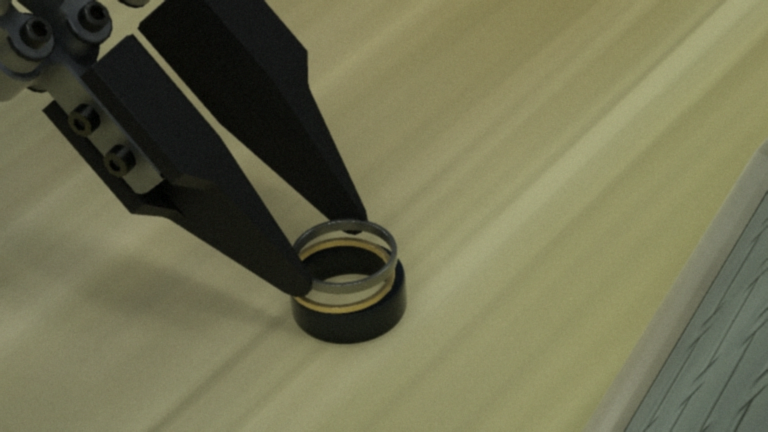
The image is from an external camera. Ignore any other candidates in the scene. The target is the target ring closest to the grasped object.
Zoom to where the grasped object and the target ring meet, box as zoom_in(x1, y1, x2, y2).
zoom_in(230, 190, 420, 380)
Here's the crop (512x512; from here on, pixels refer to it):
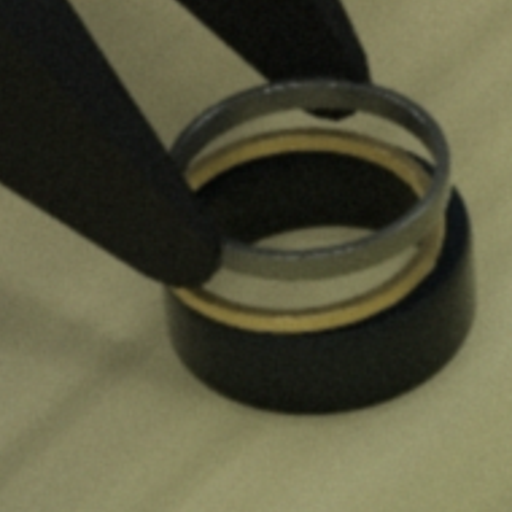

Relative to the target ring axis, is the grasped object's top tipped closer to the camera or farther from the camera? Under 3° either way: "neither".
neither

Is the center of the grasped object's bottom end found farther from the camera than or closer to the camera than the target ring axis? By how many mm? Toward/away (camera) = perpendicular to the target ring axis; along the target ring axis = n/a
Closer, 0.3 mm

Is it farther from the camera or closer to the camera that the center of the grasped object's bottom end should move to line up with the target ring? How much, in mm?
Farther, 0.3 mm

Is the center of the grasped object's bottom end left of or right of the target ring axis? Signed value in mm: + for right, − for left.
+1.0

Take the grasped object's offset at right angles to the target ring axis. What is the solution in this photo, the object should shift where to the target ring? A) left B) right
A
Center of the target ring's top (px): [297, 218]
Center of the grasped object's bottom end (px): [308, 190]
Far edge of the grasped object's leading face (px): [299, 102]
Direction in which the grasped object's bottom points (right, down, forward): [0.07, 0.79, 0.61]
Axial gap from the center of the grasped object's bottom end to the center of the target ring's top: 2.8 mm
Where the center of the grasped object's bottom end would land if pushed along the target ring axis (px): [311, 219]
